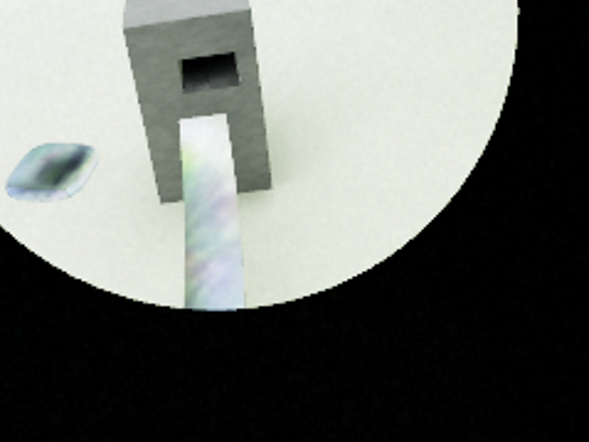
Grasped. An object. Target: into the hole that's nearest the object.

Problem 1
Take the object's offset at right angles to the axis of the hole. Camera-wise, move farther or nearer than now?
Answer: Nearer

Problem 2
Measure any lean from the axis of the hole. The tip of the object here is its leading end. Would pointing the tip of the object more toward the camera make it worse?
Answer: Yes

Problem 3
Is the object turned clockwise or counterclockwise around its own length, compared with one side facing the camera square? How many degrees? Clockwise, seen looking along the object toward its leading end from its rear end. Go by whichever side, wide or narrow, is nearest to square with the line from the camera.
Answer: counterclockwise, 2 deg

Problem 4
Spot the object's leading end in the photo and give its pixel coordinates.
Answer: (203, 126)

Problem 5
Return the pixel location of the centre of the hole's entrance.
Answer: (209, 72)

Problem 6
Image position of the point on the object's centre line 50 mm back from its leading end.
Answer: (214, 231)

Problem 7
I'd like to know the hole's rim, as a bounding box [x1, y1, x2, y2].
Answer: [177, 51, 240, 93]

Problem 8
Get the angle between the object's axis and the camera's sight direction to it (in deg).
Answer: 35 deg

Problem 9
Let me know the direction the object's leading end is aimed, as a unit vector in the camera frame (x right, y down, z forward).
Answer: [0.02, -0.70, 0.71]

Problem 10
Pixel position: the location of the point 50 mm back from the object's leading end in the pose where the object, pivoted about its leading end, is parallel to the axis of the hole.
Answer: (212, 218)

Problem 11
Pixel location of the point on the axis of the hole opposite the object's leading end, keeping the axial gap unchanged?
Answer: (214, 110)

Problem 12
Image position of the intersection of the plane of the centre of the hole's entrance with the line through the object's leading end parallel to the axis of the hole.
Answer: (200, 88)
